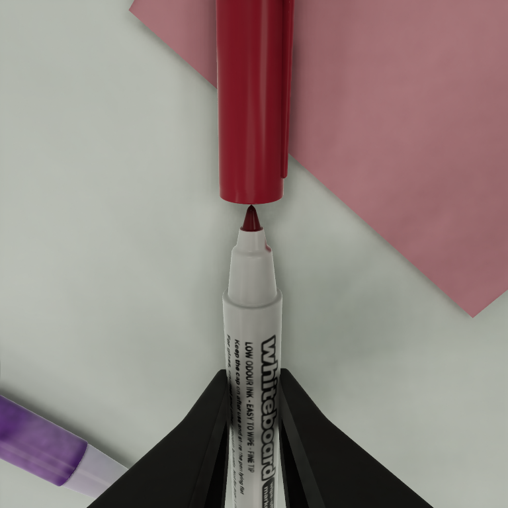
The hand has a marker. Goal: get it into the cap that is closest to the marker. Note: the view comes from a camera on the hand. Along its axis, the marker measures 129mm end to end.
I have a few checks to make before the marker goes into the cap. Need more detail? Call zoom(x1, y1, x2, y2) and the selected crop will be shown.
zoom(160, 160, 330, 330)
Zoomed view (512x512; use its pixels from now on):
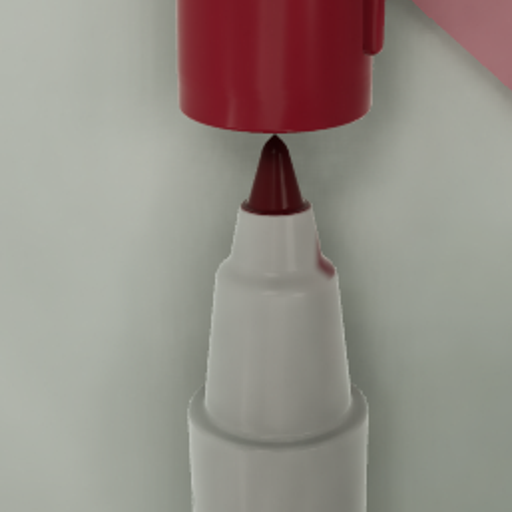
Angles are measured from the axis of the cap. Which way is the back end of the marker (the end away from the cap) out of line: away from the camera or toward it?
Toward it
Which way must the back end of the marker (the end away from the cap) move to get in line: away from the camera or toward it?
Away from the camera
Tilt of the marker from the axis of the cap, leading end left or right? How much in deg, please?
1 degree left
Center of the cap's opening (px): (275, 106)
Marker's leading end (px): (274, 133)
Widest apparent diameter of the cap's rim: 169 px
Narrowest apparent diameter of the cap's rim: 45 px
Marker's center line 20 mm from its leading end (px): (277, 353)
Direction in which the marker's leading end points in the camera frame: [-0.01, -0.93, -0.38]
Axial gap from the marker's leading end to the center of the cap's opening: 2 mm
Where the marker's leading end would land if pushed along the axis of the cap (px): (274, 106)
